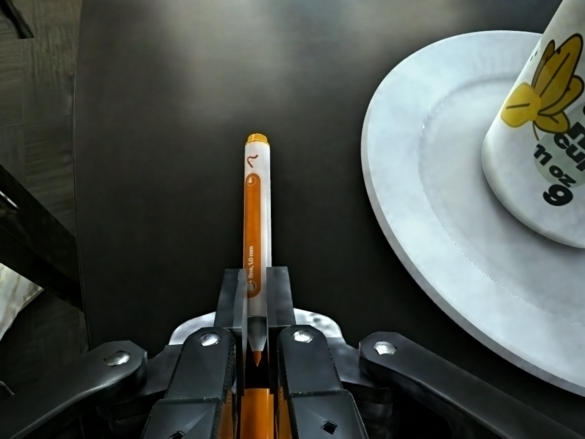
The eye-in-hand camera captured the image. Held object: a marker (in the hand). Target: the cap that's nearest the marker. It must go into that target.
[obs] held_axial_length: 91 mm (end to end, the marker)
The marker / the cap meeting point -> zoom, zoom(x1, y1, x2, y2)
zoom(180, 280, 330, 430)
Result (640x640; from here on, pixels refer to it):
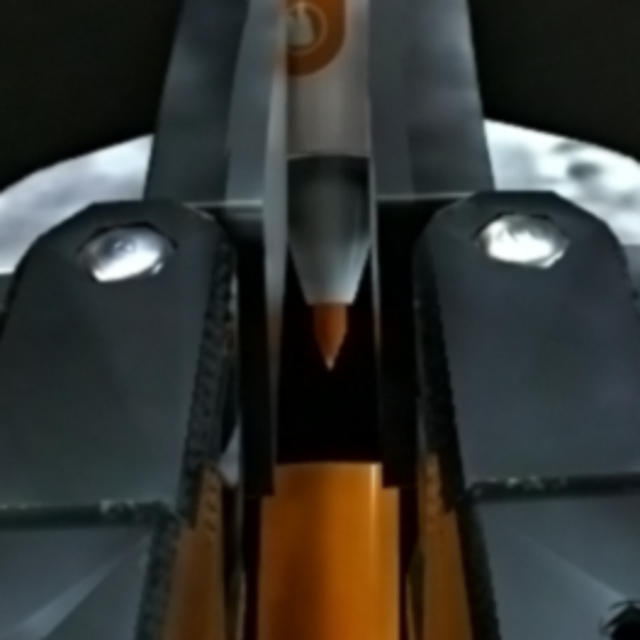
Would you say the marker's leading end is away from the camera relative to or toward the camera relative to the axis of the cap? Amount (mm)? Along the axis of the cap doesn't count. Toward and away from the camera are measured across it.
Hard to tell from this view: probably between 2 mm toward and 9 mm away. A closer look or another angle would help.
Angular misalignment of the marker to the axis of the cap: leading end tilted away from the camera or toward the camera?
Away
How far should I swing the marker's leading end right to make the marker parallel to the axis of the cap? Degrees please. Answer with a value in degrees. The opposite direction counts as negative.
-1
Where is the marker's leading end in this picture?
[329, 371]
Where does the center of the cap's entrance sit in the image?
[330, 467]
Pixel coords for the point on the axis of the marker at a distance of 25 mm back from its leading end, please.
[329, 52]
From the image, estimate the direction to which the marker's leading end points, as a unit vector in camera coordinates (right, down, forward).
[0.04, 0.92, -0.38]
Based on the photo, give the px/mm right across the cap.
13.2
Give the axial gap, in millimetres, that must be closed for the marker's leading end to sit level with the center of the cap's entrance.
7 mm
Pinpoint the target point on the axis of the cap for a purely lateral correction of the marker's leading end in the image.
[332, 370]
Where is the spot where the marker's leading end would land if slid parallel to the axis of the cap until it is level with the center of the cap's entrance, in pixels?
[328, 468]
